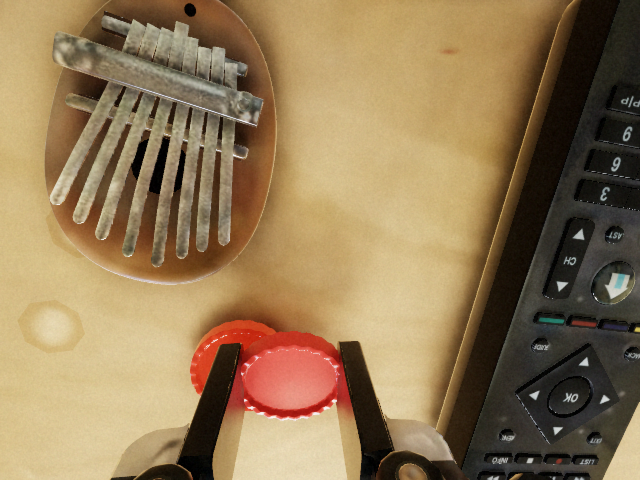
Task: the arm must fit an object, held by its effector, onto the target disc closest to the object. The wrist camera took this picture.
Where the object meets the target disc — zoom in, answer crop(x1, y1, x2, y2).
crop(120, 100, 500, 480)
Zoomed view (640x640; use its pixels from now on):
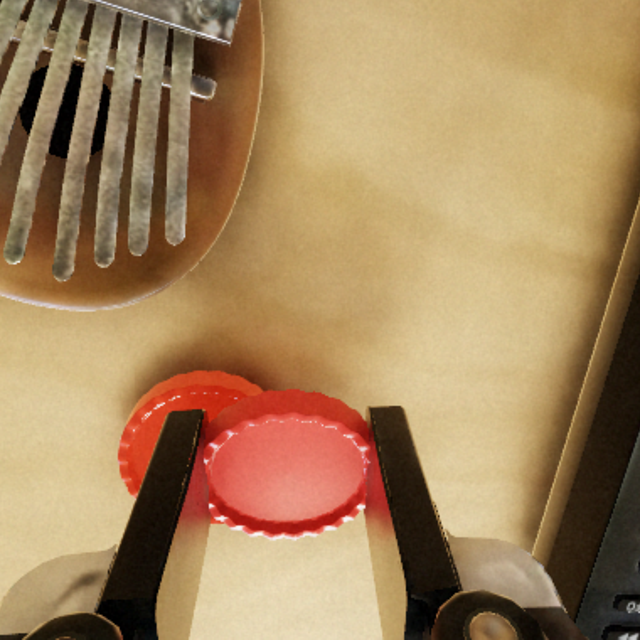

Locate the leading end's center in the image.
(288, 453)

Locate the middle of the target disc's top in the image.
(203, 459)

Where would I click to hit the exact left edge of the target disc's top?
(116, 459)

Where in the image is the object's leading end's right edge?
(375, 456)

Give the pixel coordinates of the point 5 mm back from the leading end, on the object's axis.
(287, 477)

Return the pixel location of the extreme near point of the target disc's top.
(205, 384)

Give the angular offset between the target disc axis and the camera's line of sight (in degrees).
37.2°

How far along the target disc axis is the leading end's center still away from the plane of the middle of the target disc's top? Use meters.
0.0074 m

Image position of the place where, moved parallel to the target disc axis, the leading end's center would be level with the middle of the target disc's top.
(287, 429)

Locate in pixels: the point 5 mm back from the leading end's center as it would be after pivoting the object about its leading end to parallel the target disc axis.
(289, 472)

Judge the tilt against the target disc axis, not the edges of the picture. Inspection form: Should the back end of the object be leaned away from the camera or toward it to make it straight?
The back end should be leaned 12.9° toward the camera.

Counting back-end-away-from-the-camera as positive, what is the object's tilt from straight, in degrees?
12.9 degrees

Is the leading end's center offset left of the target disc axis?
no

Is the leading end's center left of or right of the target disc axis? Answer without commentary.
right

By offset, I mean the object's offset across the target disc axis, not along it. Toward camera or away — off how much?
6.8 mm toward the camera.

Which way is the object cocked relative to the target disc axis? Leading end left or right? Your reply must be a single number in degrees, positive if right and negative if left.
+2.2
